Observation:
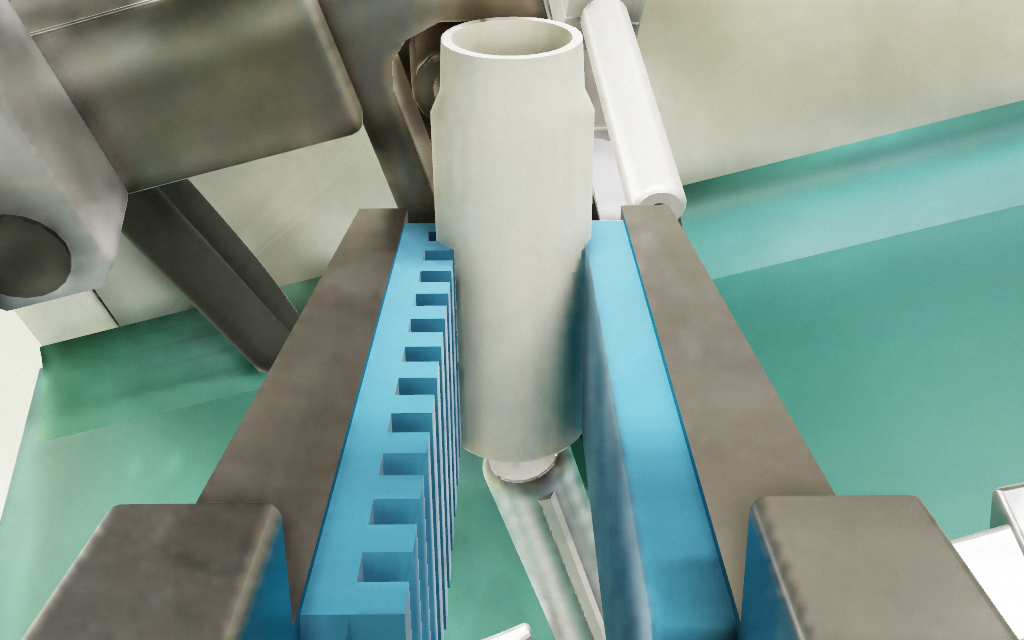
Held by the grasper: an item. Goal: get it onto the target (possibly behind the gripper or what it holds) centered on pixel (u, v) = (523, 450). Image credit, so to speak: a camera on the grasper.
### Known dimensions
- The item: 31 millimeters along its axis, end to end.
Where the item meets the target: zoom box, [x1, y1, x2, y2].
[150, 20, 770, 640]
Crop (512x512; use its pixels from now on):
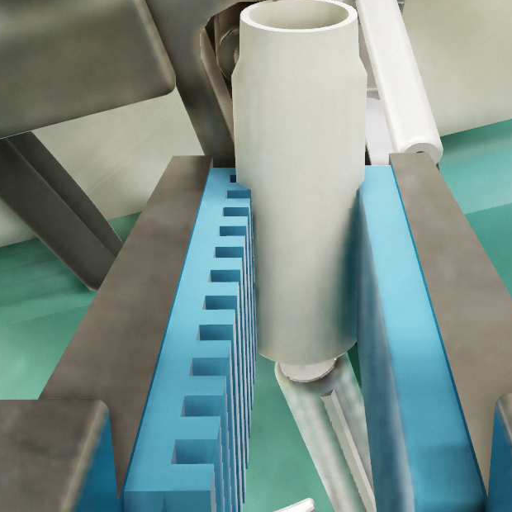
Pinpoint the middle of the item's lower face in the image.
[301, 332]
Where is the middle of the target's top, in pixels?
[308, 355]
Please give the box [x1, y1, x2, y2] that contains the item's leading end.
[243, 300, 359, 368]
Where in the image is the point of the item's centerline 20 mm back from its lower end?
[299, 137]
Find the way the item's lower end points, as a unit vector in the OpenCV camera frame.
[0.01, 0.86, 0.51]
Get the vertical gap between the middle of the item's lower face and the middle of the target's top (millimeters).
4
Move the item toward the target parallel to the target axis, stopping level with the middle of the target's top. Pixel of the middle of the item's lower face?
[311, 356]
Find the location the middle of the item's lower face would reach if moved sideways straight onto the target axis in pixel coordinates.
[298, 331]
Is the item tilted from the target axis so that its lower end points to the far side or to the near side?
Near side
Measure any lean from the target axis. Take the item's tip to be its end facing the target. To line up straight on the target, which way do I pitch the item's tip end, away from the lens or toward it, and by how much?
Away from the lens, 11.9°
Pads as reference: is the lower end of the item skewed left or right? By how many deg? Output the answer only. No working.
0.0°
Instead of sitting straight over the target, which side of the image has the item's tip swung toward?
Left
